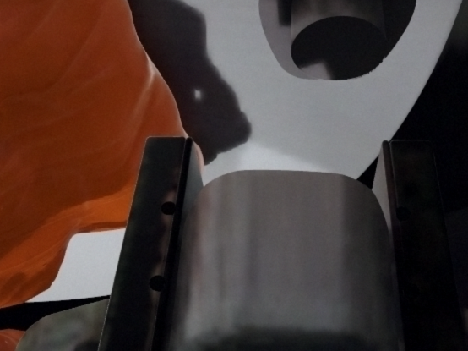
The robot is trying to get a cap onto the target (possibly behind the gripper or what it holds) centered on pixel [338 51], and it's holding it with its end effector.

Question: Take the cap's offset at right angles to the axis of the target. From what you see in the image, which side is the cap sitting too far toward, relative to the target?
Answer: The left
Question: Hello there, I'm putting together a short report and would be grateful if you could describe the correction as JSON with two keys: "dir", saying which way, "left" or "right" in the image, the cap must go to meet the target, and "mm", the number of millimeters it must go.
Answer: {"dir": "right", "mm": 9.5}
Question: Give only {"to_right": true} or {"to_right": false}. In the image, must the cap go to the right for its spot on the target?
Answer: {"to_right": true}
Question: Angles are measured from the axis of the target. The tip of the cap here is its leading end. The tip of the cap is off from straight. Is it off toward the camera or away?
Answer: away
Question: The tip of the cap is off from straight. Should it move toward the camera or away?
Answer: toward
